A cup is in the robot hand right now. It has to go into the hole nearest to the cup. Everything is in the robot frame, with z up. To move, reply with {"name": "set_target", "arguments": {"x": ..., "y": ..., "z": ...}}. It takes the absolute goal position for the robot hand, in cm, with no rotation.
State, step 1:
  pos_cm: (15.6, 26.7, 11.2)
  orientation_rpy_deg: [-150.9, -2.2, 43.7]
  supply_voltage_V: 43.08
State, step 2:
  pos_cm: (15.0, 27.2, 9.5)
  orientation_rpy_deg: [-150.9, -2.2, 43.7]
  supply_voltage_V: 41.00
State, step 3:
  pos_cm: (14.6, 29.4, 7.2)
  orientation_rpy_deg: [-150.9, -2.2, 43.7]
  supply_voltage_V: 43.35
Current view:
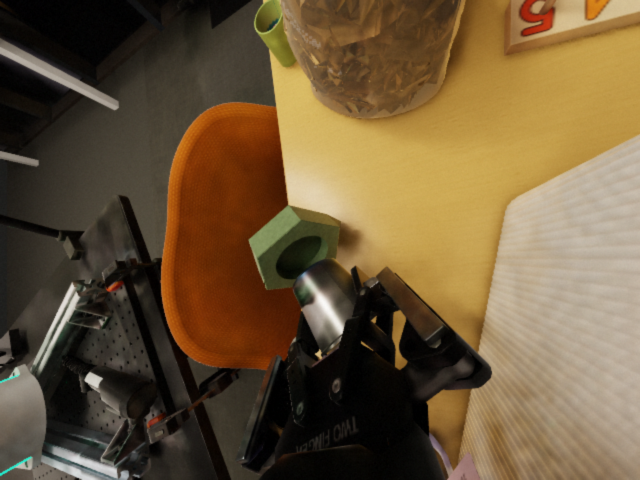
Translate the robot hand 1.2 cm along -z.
{"name": "set_target", "arguments": {"x": 14.6, "y": 29.4, "z": 6.0}}
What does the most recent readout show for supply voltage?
43.35 V
